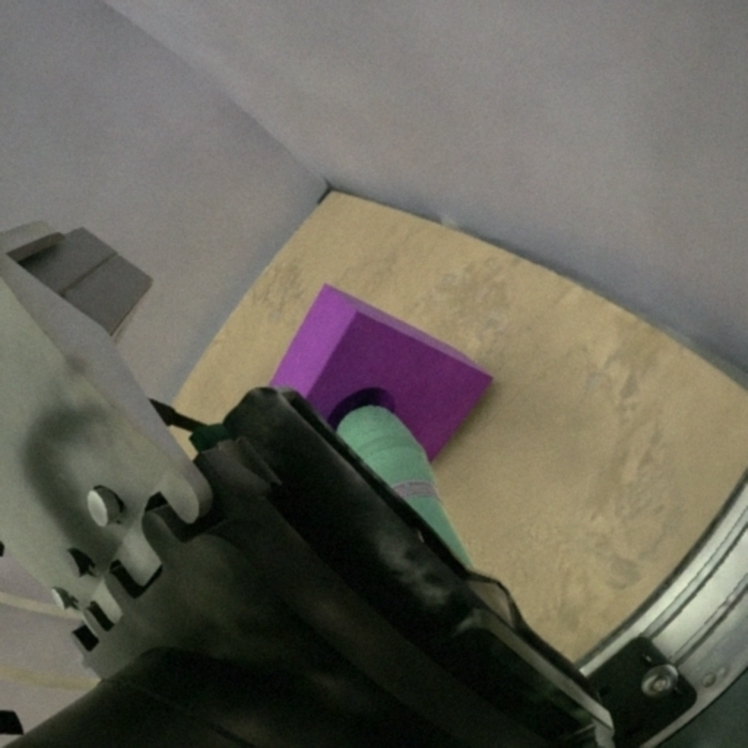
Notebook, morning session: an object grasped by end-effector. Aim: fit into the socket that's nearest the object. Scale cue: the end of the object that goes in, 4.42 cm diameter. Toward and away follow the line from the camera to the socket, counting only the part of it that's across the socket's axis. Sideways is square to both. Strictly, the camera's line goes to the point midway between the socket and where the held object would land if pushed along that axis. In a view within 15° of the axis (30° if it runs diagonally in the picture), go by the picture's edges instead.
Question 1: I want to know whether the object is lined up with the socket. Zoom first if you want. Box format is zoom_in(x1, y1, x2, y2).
zoom_in(320, 340, 480, 500)
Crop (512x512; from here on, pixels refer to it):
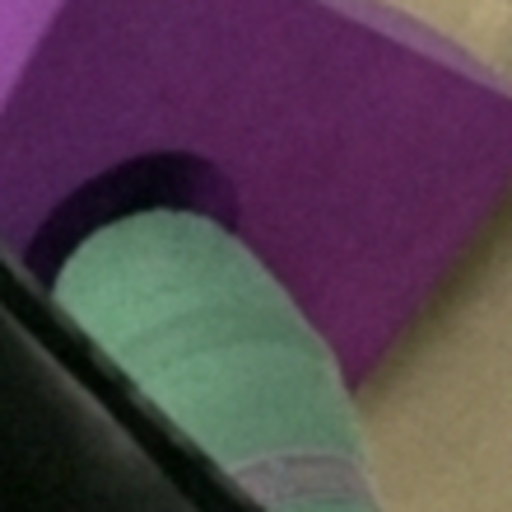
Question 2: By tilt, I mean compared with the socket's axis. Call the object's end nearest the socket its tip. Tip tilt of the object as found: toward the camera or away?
As found, the tip is tilted 9.8° away from the camera.
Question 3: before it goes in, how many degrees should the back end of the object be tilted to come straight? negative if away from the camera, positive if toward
-9.8°
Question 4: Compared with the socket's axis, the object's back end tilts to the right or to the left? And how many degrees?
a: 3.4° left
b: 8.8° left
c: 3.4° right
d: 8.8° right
b
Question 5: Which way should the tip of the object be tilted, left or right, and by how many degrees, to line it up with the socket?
Left, 8.8 degrees
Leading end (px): (143, 280)
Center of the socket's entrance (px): (132, 257)
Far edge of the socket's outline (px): (176, 317)
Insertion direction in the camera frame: [-0.49, -0.53, 0.69]
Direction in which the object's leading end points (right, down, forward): [-0.29, -0.51, 0.81]
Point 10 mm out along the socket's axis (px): (157, 291)
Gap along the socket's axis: 0.6 cm
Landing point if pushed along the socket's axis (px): (127, 259)
